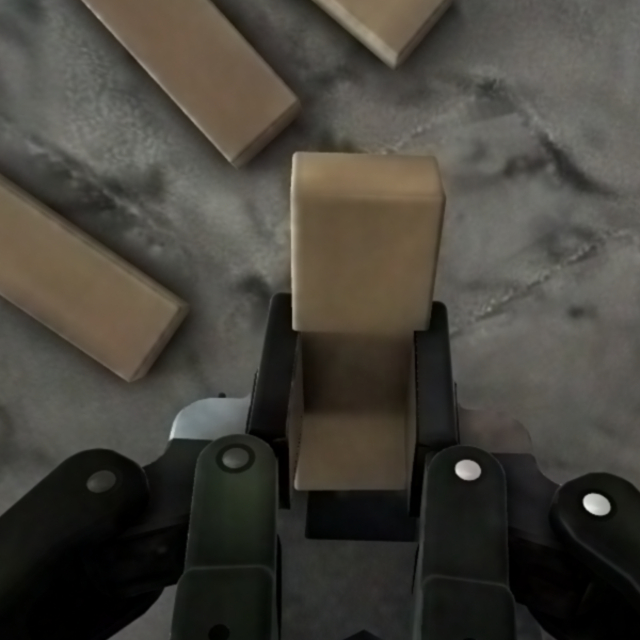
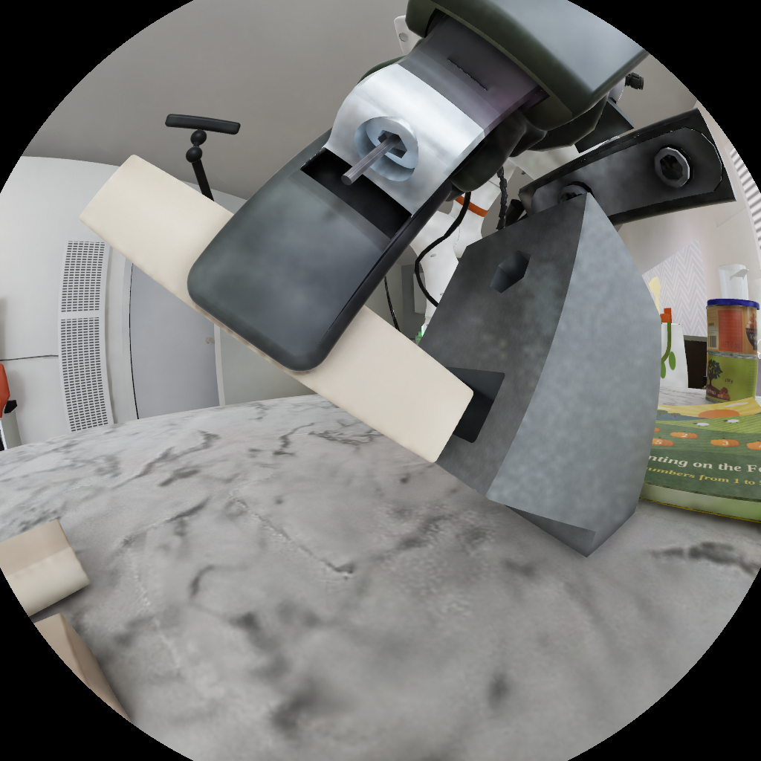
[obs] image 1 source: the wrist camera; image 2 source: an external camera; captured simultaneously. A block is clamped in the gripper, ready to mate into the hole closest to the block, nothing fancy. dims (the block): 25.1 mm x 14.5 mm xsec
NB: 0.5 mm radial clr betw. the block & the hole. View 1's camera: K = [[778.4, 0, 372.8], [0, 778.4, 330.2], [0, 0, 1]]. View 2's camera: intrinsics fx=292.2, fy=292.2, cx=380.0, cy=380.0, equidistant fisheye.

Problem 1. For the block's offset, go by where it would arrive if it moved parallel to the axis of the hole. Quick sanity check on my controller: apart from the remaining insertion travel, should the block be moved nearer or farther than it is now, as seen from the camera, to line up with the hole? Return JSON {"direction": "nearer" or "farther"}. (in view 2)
{"direction": "farther"}
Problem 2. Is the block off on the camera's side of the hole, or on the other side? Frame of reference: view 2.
the camera's side
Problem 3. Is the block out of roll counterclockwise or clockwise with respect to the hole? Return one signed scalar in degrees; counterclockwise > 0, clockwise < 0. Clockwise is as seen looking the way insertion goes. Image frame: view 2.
3
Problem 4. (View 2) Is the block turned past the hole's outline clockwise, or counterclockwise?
counterclockwise
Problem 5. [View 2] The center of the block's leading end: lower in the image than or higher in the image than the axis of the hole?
lower
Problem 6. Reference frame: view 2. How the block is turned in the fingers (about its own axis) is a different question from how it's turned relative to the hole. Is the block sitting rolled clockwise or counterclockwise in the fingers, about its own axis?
counterclockwise
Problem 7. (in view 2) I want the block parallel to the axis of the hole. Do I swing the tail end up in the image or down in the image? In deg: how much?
down, 6 degrees
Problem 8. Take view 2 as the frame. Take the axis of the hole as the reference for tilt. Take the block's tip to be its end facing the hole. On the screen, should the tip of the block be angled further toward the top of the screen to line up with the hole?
Yes
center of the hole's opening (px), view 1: [364, 513]
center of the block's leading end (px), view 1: [350, 466]
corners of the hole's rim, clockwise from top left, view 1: [308, 487], [419, 490], [423, 542], [304, 538]
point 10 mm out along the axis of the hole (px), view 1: [366, 482]
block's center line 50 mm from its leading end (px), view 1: [360, 293]
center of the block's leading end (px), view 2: [422, 416]
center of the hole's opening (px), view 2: [454, 398]
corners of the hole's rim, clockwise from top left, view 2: [440, 366], [506, 372], [473, 444], [415, 416]
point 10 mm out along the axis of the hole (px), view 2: [421, 378]
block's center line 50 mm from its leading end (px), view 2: [211, 271]
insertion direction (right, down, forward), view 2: [0.83, 0.45, 0.33]
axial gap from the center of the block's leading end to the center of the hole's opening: 8 mm
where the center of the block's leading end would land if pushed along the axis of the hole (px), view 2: [449, 430]
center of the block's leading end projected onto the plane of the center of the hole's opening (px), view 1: [349, 489]
